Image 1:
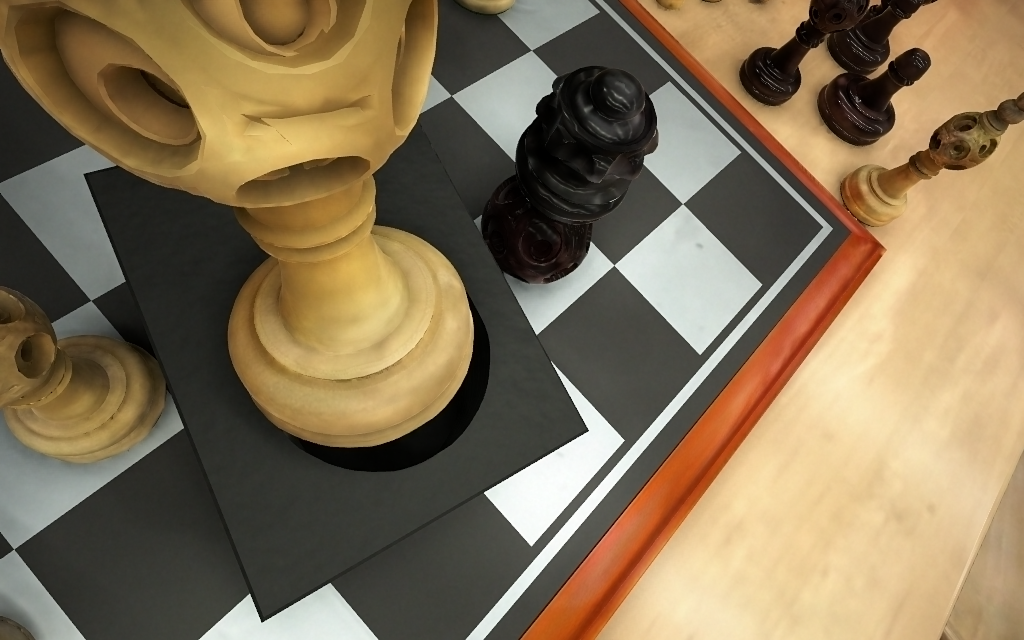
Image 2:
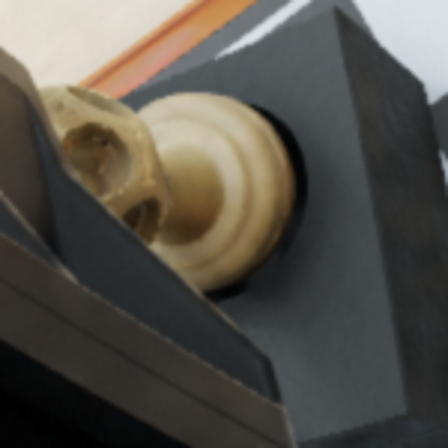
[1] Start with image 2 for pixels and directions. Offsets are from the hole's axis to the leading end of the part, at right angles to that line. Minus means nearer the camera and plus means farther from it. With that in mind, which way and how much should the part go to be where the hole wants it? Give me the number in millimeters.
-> +3 mm
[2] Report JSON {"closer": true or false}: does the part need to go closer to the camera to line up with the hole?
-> {"closer": false}
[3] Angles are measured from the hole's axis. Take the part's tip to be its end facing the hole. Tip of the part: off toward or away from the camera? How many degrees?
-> Away, 13°
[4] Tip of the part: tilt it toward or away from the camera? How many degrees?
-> Toward, 13°
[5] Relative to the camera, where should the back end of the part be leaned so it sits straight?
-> Away from the camera
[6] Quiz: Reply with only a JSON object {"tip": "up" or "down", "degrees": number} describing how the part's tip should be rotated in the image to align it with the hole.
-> {"tip": "down", "degrees": 10}
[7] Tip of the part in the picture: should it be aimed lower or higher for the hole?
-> lower
